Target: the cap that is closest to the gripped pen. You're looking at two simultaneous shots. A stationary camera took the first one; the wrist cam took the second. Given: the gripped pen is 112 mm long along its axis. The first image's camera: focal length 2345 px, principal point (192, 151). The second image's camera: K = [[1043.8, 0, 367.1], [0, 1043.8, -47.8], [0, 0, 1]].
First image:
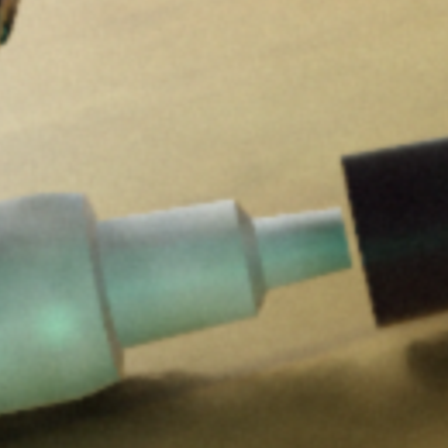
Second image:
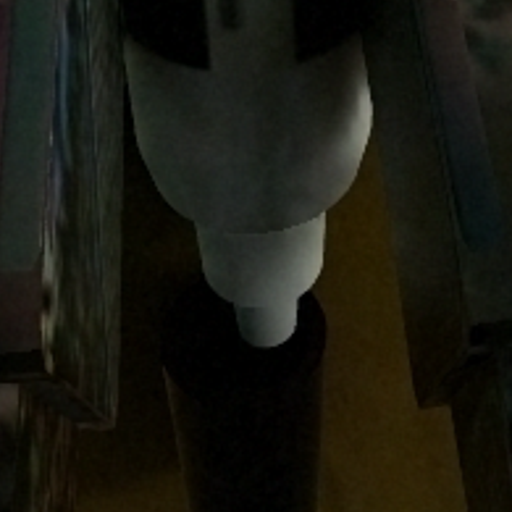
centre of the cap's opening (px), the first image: (358, 242)
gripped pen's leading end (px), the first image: (346, 238)
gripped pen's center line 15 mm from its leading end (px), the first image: (166, 274)
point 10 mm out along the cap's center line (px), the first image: (237, 268)
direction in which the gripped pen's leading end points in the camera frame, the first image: [0.98, -0.20, -0.03]
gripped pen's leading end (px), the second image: (267, 322)
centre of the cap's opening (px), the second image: (244, 332)
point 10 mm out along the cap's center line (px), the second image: (238, 254)
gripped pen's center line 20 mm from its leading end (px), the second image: (257, 155)
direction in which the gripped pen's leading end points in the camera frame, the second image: [-0.02, 0.83, 0.56]
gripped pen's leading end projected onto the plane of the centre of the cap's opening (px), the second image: (267, 328)
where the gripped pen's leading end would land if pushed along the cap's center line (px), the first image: (356, 235)

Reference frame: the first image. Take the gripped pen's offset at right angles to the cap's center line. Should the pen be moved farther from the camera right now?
No

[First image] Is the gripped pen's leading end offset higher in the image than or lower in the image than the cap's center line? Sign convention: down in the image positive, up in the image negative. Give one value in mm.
-1

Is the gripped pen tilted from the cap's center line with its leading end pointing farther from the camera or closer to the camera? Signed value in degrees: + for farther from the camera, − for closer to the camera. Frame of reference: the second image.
+1

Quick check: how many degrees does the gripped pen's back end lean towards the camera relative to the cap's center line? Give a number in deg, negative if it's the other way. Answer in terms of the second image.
+1
